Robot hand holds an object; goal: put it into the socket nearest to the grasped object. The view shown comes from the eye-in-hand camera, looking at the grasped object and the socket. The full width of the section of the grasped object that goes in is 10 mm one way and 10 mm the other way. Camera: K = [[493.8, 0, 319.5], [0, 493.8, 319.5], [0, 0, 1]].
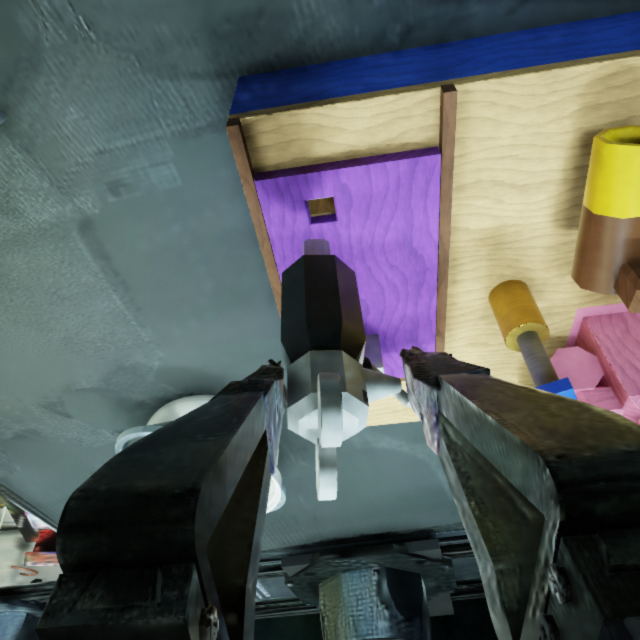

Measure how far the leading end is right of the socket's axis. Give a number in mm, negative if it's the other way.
-3.1
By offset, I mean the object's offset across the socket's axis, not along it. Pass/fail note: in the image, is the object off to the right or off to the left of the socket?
Off to the left
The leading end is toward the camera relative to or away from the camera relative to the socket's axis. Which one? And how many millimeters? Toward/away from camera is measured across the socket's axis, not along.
away, 5.0 mm
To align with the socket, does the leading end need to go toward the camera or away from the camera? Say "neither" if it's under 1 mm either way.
toward
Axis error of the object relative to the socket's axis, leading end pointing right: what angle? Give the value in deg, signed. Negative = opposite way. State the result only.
-1
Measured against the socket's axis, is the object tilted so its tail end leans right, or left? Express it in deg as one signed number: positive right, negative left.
1
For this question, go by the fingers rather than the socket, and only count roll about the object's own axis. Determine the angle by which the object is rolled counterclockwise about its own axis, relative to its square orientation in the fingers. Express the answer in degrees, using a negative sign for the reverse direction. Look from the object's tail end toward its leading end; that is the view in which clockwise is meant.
-5
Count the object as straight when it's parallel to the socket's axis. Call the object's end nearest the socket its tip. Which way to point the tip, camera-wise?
Toward the camera.
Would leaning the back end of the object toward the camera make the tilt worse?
Yes
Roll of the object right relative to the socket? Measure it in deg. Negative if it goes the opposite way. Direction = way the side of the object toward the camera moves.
10
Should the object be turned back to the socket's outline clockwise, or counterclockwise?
counterclockwise
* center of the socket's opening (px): (321, 211)
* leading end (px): (315, 246)
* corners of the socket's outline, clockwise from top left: (305, 201), (334, 197), (337, 221), (310, 225)
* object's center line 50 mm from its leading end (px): (321, 334)
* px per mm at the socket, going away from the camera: 2.1
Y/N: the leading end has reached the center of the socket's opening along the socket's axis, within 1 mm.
no
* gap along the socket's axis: 17.2 mm
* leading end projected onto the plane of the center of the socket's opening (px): (314, 221)
